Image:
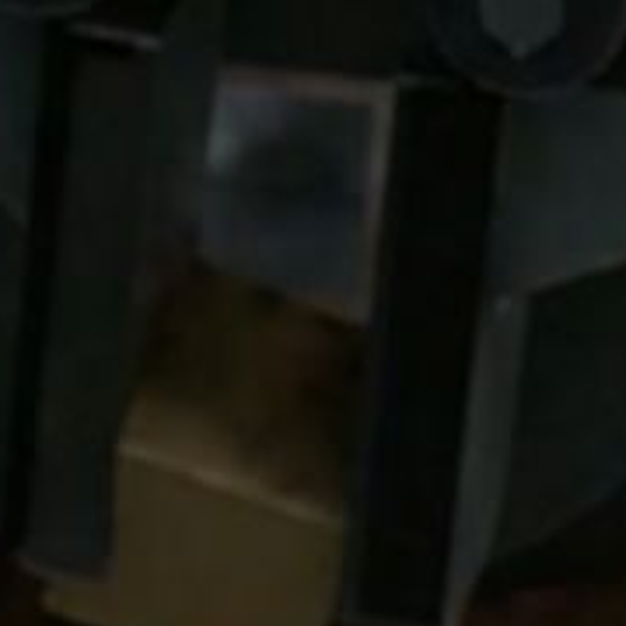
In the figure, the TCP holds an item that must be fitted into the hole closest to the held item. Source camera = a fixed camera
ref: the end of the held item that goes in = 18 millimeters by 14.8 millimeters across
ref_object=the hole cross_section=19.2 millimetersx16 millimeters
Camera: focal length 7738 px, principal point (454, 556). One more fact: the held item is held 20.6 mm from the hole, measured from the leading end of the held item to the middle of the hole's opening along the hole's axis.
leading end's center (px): (267, 383)
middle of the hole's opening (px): (222, 186)
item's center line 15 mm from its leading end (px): (206, 522)
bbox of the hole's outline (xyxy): [74, 68, 373, 301]
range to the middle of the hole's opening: 50.7 cm
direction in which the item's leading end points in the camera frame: [0.23, -0.59, 0.77]
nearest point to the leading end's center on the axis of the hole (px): (175, 371)
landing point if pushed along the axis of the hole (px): (311, 198)

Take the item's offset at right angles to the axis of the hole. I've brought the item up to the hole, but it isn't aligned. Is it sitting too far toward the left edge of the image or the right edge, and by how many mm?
The right edge, 5.9 mm

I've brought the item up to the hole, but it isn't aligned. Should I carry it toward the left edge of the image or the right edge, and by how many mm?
The left edge, 5.9 mm

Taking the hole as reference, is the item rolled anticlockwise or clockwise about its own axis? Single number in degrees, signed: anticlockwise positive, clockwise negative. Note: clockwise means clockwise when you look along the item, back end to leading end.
-15

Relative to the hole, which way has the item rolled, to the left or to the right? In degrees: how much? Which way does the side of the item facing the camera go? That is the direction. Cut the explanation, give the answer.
15° right

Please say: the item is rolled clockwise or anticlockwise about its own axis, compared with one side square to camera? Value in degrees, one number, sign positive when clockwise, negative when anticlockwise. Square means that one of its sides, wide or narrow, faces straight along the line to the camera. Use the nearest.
-1

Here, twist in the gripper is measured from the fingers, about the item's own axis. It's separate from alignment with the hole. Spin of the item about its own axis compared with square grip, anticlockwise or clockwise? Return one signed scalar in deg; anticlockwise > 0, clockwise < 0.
-15

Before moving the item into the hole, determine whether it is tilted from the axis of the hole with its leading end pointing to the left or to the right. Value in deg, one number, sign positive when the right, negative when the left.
6

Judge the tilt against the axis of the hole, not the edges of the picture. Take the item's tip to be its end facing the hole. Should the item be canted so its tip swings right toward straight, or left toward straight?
Left
